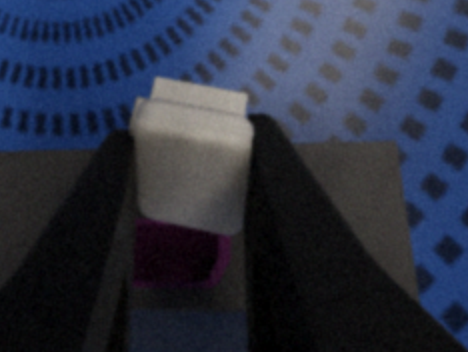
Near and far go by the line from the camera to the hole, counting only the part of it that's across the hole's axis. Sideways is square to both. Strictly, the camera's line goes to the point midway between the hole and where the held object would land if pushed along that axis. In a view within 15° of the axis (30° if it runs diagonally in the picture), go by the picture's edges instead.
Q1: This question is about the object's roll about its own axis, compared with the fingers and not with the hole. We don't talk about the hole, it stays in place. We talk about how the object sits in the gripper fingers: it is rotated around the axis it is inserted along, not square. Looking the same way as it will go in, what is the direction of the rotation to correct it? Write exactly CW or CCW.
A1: CCW
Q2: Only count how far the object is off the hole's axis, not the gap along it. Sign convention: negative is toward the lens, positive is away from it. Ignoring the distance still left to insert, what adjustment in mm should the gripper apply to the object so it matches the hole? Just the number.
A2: 6
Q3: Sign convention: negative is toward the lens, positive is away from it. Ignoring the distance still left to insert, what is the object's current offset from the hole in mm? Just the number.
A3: -6
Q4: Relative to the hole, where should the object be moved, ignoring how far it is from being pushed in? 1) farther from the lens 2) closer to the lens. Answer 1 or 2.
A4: 1
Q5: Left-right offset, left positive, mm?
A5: -7 mm
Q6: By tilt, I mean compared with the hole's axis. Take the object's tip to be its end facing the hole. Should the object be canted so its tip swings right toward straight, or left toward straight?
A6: Right
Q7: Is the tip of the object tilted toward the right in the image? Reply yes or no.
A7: no
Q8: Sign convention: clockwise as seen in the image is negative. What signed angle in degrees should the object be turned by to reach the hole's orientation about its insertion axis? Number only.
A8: 7.9
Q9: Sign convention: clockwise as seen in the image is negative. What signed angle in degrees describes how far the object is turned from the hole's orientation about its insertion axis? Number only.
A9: -7.9
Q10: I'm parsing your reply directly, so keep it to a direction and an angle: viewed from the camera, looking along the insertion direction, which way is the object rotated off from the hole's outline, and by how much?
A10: clockwise 7.9°
